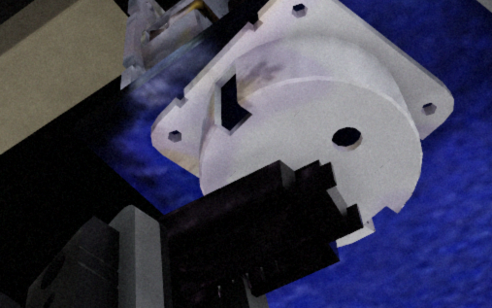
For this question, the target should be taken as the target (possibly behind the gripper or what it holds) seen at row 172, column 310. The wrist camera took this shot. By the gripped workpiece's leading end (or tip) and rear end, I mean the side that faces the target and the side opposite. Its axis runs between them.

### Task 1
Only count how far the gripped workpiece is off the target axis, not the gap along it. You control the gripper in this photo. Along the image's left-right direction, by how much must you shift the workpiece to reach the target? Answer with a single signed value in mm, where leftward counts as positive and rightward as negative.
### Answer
-13 mm

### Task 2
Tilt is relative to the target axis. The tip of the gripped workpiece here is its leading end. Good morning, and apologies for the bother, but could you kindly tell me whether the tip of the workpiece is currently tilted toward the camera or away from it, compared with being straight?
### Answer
Away

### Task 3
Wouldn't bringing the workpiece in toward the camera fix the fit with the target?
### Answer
No

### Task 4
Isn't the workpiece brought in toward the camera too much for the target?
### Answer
Yes
